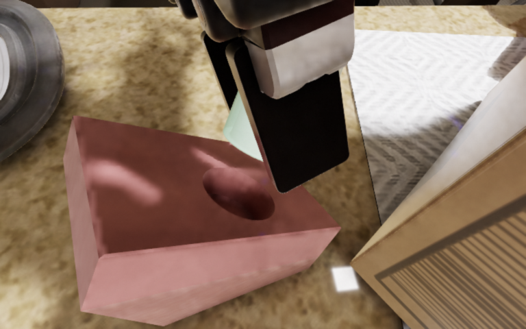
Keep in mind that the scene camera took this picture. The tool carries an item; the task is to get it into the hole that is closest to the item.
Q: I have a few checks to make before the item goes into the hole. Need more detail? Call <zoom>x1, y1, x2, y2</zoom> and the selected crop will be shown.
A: <zoom>150, 90, 310, 250</zoom>
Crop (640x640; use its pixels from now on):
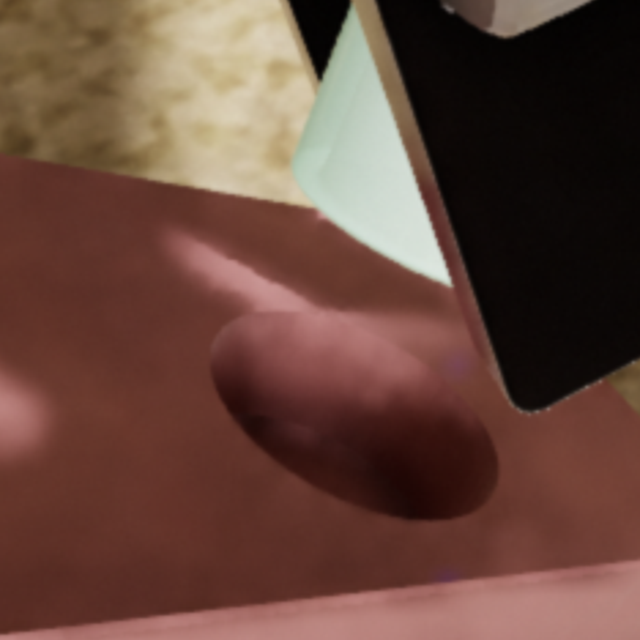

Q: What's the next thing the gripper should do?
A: Tilt the item's rear end 4° right and 3° towards the camera, pivoting on its leading end. Move the item 1.5 mm right and 0.9 mm away from the camera. Then guide it straight in.
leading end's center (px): (439, 226)
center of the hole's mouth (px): (359, 406)
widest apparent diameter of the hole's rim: 318 px
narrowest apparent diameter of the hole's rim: 162 px
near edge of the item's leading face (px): (410, 272)
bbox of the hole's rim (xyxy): [209, 310, 498, 521]
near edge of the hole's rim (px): (316, 487)
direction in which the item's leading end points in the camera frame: [-0.40, 0.85, 0.34]
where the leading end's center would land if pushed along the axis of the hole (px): (341, 403)
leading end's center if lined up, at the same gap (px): (458, 232)
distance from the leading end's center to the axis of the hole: 1.8 mm
